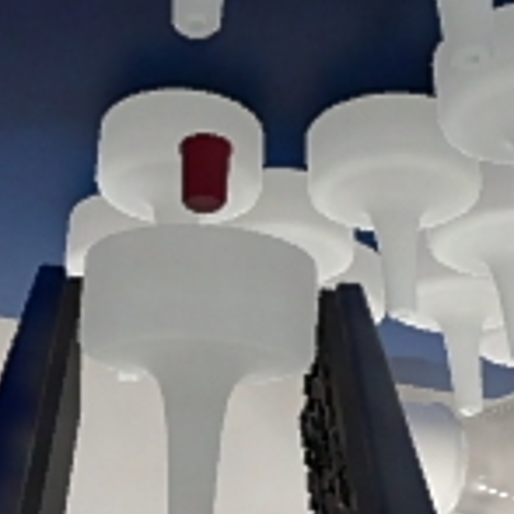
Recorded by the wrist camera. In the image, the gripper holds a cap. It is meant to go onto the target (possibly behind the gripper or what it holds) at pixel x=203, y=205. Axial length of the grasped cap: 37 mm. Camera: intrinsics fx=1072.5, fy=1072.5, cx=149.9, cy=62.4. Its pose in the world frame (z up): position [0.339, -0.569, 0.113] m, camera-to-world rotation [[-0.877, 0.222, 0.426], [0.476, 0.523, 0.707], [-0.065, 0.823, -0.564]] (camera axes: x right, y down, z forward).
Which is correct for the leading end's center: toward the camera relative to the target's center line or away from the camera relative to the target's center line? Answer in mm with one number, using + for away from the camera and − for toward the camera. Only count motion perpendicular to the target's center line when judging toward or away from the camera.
-0.2
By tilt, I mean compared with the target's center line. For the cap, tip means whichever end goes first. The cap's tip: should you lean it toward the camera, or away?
away
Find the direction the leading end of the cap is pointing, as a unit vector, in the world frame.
[-0.04, -0.09, -1.00]
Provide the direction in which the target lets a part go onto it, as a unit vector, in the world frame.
[0.00, 0.00, -1.00]
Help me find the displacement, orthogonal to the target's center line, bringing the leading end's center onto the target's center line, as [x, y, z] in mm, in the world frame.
[0.0, 0.2, 0.0]
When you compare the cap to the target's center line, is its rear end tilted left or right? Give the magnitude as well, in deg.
0°
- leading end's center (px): x=200, y=264
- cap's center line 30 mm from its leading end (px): x=191, y=487
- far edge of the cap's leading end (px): x=199, y=298
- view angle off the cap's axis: 72°
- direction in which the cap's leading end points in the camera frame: [0.06, -0.87, 0.48]
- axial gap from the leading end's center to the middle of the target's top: 9.6 mm
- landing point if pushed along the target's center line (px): x=202, y=204
